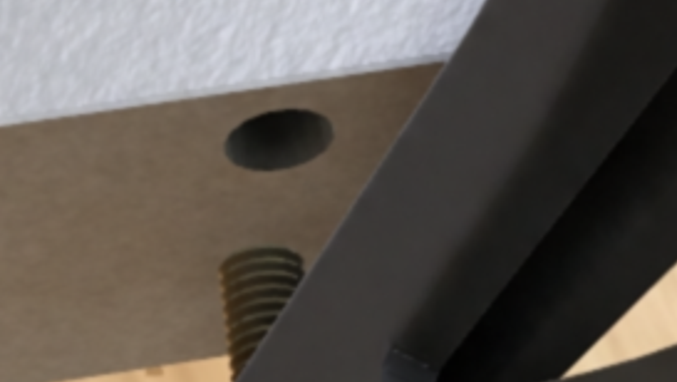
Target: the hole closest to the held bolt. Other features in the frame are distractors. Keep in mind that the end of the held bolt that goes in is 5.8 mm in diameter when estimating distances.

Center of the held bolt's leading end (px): (260, 261)
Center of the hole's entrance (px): (279, 140)
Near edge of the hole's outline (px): (274, 110)
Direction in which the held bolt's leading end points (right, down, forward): [-0.13, -0.89, 0.44]
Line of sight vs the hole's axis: 58°
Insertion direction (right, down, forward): [-0.18, -0.86, 0.48]
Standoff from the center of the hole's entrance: 12 mm
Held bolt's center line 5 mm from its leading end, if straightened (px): (272, 325)
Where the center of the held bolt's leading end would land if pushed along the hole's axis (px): (233, 117)
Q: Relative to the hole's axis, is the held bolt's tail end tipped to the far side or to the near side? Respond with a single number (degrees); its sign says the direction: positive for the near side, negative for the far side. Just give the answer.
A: -3
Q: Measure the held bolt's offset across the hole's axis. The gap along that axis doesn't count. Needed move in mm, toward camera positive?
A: -4 mm
